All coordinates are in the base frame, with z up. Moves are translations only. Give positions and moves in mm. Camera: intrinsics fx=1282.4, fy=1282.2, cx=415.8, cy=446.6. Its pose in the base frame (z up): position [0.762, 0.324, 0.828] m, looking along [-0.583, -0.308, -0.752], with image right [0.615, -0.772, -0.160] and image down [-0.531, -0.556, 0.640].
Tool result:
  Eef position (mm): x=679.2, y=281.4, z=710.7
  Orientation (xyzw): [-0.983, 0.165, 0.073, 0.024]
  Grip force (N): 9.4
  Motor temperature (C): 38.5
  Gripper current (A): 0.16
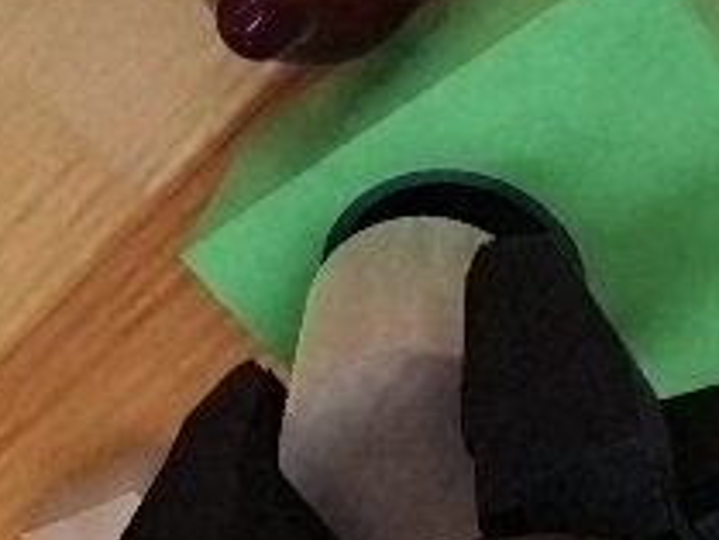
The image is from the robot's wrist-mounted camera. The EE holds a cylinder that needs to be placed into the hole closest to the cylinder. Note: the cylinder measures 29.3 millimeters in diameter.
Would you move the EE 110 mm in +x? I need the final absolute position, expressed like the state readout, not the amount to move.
x=789.2, y=281.4, z=710.7

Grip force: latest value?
9.4 N
